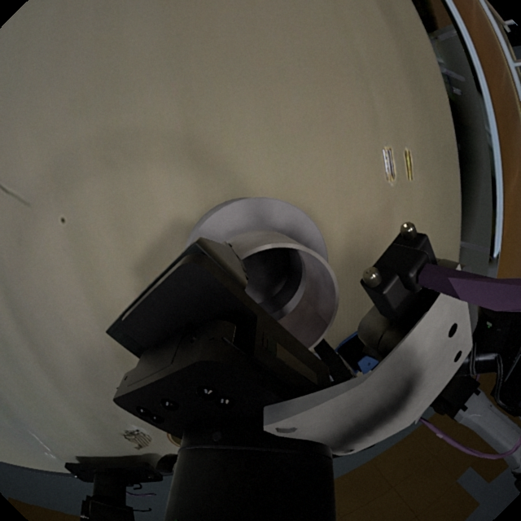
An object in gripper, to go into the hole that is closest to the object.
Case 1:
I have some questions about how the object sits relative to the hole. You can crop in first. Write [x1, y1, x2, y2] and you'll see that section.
[130, 130, 320, 320]
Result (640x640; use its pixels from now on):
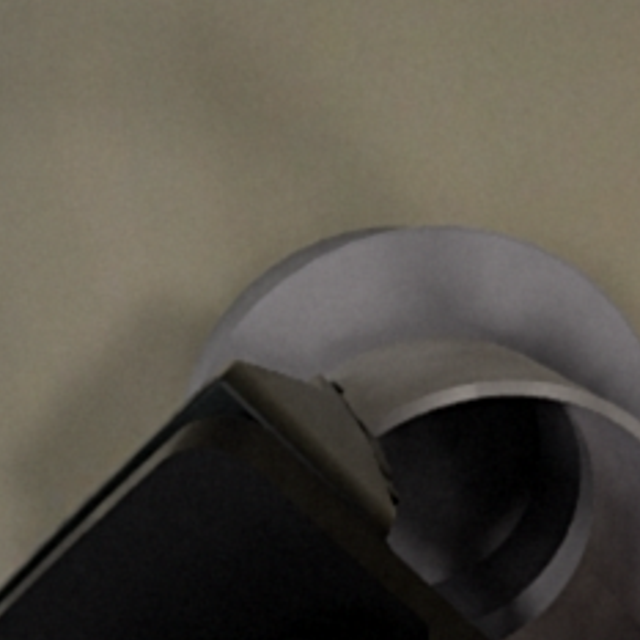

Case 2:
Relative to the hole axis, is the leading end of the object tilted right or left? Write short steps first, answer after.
Leading end at [436, 515]
30 mm back along its center line: [470, 570]
If it were straight, that would be at [481, 567]
The difference has a component of 10.9 px left
At about 5.02 px/mm, that's 10.9 / 5.02 = 2.2 mm
Its rear end leans asin(2.2 / 30) = 4° that way, so its leading end points right
Answer: right

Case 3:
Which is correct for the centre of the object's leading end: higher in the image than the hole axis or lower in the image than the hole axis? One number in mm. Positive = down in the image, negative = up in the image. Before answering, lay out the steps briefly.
Leading end at [436, 515], hole at [443, 493]
Gap along the axis ≈ 32.6 mm
Pushed straight in, it lands at [401, 473]
Its miss has a component of 23.6 px up in the image
Scale that way ≈ 3.61 px/mm
Offset = 23.6 / 3.61 = 6.5 mm
Answer: -6.5
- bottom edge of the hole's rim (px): [443, 627]
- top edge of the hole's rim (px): [444, 341]
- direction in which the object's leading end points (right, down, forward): [-0.22, -0.26, 0.94]
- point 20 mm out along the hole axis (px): [467, 518]
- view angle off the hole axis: 25°
